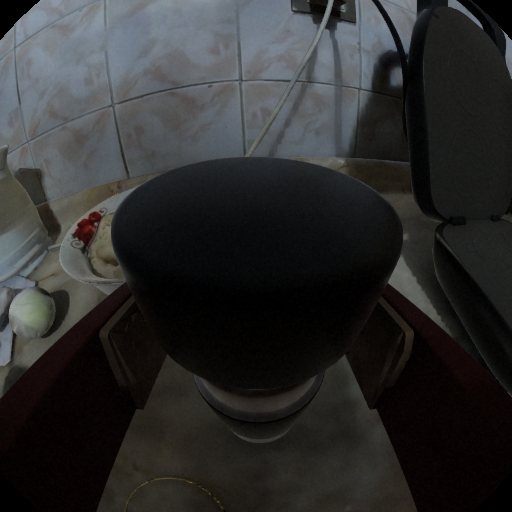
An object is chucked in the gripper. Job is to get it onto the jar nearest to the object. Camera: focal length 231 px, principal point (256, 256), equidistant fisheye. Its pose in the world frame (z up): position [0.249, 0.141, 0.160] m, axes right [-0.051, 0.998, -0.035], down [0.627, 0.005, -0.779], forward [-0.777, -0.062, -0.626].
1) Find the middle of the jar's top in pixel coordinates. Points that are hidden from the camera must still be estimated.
(256, 323)
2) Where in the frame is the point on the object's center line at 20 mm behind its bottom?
(257, 200)
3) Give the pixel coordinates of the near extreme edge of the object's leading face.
(262, 390)
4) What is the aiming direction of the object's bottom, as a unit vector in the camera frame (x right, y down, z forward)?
[-0.02, 0.79, 0.61]
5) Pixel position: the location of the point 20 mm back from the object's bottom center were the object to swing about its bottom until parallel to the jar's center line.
(251, 201)
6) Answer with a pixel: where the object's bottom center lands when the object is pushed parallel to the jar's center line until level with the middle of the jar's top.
(257, 321)
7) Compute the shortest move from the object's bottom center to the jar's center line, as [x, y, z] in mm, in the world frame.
[0.4, -0.3, 0.0]
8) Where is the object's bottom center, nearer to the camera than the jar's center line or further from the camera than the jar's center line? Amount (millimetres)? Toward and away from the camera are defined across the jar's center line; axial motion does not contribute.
further, 0.4 mm
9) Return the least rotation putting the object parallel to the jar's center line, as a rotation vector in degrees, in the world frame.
[3, 1, 0]
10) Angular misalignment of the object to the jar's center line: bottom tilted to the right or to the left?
left
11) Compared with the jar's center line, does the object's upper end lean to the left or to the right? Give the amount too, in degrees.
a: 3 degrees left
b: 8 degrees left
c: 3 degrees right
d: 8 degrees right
c
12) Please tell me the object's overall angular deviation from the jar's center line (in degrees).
3 degrees
